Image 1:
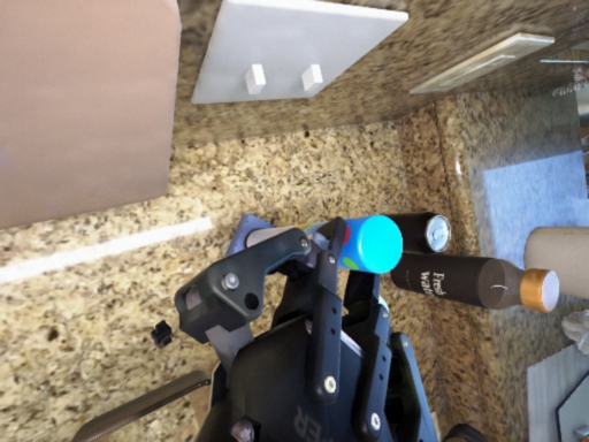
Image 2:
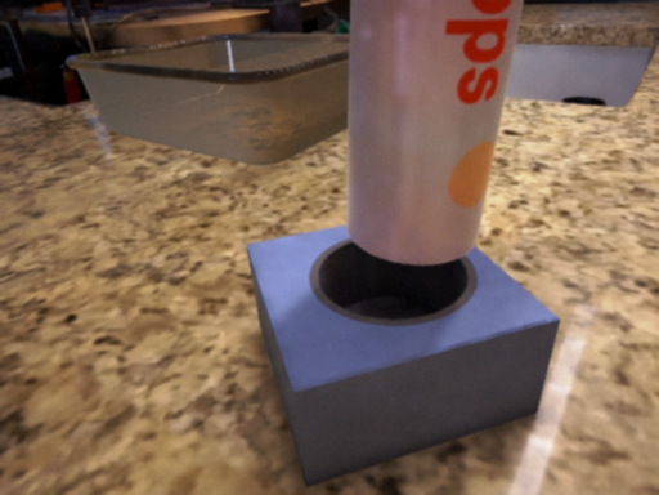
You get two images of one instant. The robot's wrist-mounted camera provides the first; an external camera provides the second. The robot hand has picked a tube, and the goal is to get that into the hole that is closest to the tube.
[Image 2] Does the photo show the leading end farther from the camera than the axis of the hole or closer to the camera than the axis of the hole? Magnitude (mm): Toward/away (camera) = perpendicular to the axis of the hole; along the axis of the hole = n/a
Farther, 1.9 mm

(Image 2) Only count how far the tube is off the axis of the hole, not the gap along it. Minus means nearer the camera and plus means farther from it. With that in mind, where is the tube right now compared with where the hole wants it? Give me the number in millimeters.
+1.9 mm

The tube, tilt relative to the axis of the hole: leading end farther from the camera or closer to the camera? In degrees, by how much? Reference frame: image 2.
0 deg

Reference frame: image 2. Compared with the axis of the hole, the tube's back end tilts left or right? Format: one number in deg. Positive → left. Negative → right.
-4

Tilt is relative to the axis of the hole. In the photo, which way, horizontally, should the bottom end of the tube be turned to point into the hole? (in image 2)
Right
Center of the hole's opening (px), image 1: [259, 244]
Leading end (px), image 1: [259, 243]
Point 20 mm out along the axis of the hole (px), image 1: [265, 245]
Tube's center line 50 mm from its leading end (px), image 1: [273, 242]
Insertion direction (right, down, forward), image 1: [-0.46, 0.02, 0.89]
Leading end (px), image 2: [410, 231]
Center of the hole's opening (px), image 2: [391, 272]
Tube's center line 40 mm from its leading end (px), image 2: [429, 74]
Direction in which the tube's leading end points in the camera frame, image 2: [-0.01, 0.85, 0.53]
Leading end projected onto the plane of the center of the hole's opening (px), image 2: [409, 268]
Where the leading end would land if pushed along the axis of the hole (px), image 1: [256, 242]
